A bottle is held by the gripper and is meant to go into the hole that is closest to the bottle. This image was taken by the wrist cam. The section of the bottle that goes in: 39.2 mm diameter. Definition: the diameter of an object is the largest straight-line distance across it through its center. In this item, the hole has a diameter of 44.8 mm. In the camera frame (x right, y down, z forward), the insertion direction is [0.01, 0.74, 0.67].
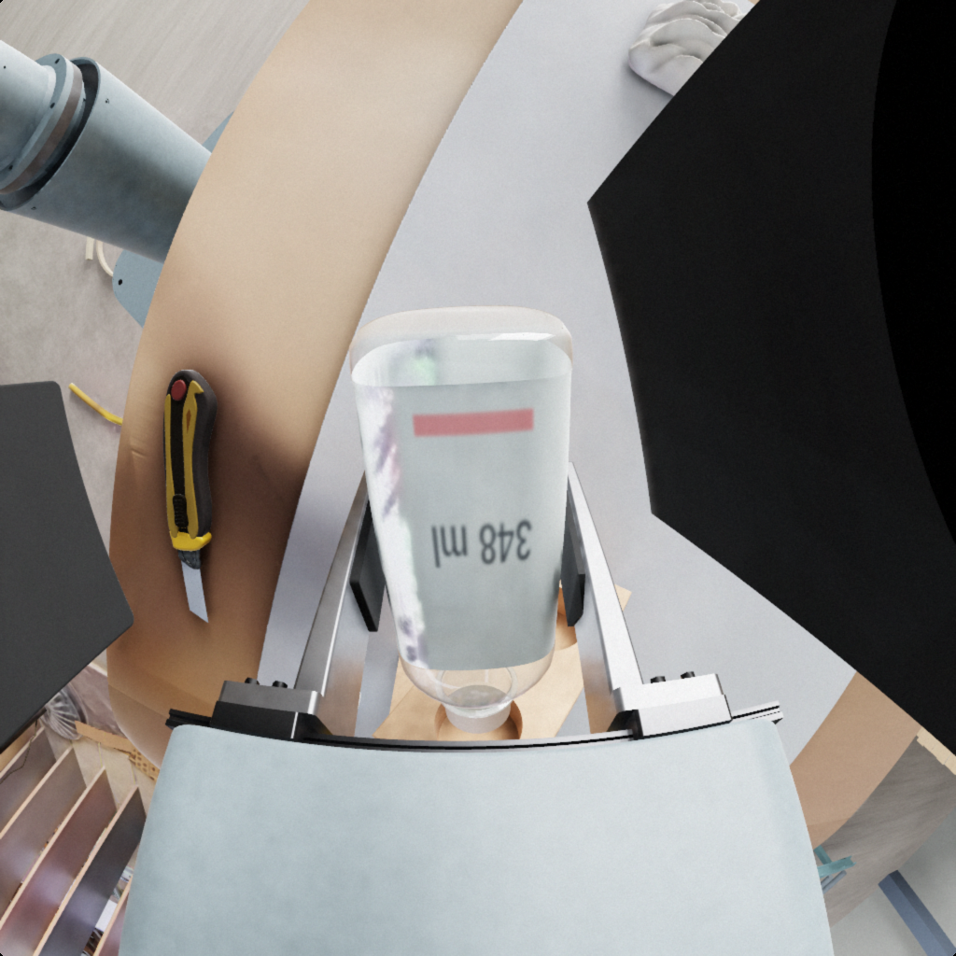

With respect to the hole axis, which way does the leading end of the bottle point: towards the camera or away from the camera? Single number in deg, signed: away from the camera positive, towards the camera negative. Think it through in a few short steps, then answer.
Leading end at (477, 706)
50 mm back along its center line: (473, 642)
If it were straight, that would be at (477, 667)
The difference has a component of 25.8 px away from the camera
At about 2.08 px/mm, that's 25.8 / 2.08 = 12.4 mm
Its tail end leans asin(12.4 / 50) = 14° that way, so its leading end points towards the camera
Answer: -14
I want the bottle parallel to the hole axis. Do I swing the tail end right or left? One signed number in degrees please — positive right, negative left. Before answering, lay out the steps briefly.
Leading end at (477, 706)
50 mm back along its center line: (473, 642)
If it were straight, that would be at (477, 667)
The difference has a component of 2.8 px left
At about 2.37 px/mm, that's 2.8 / 2.37 = 1.2 mm
Its tail end leans asin(1.2 / 50) = 1° that way, so its leading end points right
Answer: 1
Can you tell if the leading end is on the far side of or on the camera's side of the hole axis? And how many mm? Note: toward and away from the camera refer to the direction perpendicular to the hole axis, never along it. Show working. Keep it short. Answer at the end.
Leading end at (477, 706), hole at (478, 723)
Gap along the axis ≈ 5.7 mm
Pushed straight in, it lands at (478, 710)
Its miss has a component of 13.6 px away from the camera
Scale that way ≈ 1.78 px/mm
Offset = 13.6 / 1.78 = 7.6 mm
Answer: far side, 7.6 mm
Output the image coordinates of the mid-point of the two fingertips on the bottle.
(470, 495)
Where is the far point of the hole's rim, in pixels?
(477, 684)
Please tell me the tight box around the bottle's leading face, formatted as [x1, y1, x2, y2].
[445, 681, 510, 733]
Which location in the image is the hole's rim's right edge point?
(522, 722)
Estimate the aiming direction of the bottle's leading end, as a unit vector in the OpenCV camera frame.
[0.03, 0.88, 0.47]
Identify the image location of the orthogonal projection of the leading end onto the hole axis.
(478, 720)
